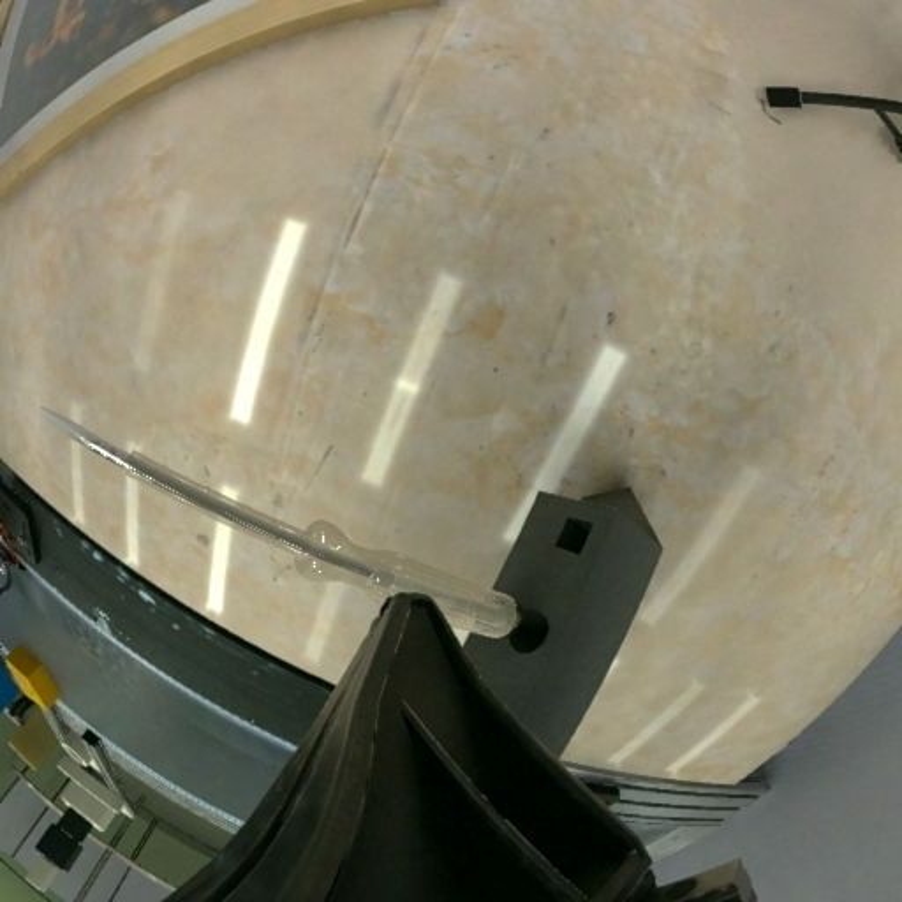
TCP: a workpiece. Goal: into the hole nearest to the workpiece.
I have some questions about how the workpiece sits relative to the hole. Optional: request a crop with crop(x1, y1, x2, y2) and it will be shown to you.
crop(410, 480, 630, 700)
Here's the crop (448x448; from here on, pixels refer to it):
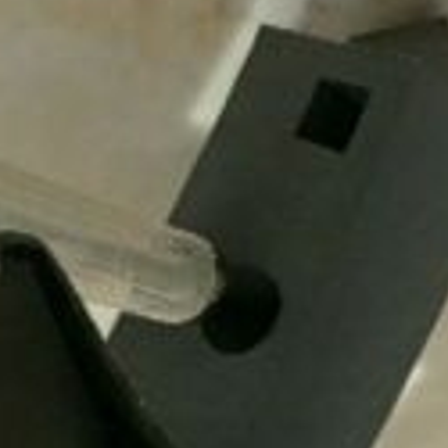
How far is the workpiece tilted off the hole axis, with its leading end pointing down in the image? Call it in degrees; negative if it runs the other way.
-2
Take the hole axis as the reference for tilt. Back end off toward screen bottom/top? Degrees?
Toward screen bottom, 2°
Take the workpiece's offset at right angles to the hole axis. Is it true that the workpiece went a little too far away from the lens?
Yes
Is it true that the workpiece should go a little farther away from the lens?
No
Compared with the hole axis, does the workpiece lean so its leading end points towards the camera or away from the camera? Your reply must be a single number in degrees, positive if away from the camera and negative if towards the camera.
1
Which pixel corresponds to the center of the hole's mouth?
(239, 308)
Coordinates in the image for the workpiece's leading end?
(203, 285)
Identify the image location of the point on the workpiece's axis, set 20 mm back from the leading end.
(120, 259)
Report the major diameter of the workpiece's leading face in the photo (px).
77
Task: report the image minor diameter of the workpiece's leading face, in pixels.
60
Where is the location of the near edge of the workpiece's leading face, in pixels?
(232, 295)
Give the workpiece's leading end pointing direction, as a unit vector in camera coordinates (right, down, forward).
[0.69, 0.45, 0.56]
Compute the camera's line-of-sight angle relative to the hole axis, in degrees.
38
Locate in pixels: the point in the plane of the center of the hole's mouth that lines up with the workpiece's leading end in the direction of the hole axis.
(224, 292)
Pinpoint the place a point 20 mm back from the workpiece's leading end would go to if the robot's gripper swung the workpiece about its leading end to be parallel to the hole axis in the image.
(120, 255)
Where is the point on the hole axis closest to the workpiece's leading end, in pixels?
(218, 301)
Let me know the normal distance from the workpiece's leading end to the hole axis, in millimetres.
5
